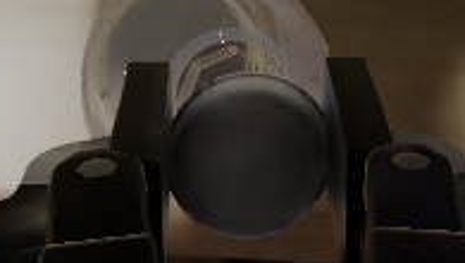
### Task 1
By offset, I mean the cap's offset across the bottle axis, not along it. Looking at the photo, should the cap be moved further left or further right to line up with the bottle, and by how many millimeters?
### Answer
Further right, 2.4 mm
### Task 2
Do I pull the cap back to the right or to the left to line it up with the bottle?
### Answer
right
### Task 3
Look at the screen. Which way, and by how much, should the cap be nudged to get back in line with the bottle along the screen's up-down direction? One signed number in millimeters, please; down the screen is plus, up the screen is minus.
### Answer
-4.7 mm
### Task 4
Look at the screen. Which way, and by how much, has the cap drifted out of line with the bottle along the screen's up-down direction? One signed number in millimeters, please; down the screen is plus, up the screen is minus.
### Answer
+4.7 mm
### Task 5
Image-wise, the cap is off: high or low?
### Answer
Low
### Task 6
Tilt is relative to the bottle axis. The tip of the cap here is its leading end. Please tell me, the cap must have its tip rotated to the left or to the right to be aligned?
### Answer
To the left.
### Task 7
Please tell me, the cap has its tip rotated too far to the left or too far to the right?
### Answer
Too far to the right.
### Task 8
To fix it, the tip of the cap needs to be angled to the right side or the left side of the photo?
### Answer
It needs to be angled to the left side.
